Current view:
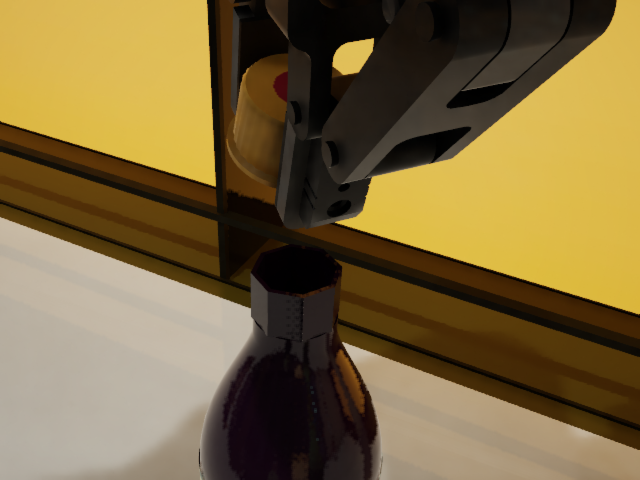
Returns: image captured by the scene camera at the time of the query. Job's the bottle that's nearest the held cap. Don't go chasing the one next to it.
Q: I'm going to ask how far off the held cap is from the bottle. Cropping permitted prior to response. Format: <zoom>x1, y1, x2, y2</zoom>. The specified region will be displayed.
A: <zoom>180, 50, 470, 340</zoom>
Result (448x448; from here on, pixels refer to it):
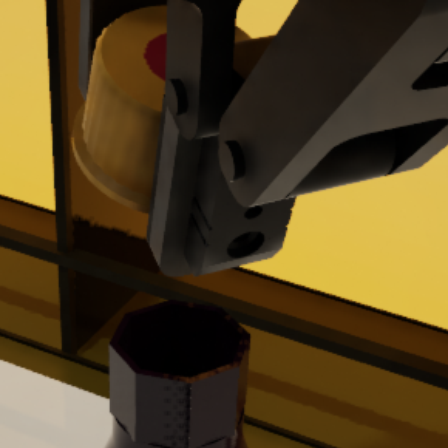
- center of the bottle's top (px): (180, 338)
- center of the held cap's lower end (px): (165, 148)
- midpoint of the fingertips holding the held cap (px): (176, 148)
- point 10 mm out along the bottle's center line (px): (181, 293)
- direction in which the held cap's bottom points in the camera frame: [-0.21, 0.62, 0.76]
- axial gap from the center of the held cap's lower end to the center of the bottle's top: 33.3 mm
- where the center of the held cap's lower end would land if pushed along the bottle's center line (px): (163, 304)
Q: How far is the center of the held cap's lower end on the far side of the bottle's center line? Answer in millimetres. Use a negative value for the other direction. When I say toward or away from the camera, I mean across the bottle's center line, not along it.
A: 11.0
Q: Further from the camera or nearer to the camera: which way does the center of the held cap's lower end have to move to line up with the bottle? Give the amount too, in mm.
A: 11.0 mm nearer
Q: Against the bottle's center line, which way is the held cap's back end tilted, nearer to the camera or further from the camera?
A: nearer
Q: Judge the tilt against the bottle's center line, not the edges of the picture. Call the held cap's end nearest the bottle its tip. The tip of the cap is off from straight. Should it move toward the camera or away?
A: toward
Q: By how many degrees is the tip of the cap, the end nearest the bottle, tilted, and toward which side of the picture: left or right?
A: 9° to the left
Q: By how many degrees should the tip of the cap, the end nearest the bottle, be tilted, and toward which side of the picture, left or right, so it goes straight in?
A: 9° to the right
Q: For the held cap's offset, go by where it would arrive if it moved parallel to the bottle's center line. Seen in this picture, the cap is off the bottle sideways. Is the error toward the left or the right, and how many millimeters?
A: Toward the left, 3.4 mm
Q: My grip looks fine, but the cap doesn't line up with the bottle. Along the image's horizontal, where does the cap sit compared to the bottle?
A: To the left of it.
